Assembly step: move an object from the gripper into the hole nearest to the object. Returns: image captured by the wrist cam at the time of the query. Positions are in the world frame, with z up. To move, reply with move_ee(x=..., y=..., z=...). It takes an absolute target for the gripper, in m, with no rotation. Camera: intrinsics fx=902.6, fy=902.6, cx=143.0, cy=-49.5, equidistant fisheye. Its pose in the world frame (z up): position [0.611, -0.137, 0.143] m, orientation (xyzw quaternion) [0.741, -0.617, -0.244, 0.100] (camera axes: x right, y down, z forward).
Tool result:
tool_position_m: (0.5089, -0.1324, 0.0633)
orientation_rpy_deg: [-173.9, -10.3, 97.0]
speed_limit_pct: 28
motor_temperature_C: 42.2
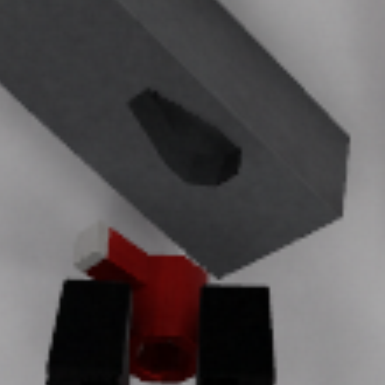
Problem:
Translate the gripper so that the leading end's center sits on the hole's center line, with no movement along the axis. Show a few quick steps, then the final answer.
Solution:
Now at (0.5089, -0.1324, 0.0633)
Move by (-0.0033, 0.0006, 0.0000)
x: 0.5089 - 0.0033 = 0.5056
y: -0.1324 + 0.0006 = -0.1318
z: 0.0633 + 0.0000 = 0.0633
Final answer: move_ee(x=0.5056, y=-0.1318, z=0.0633)
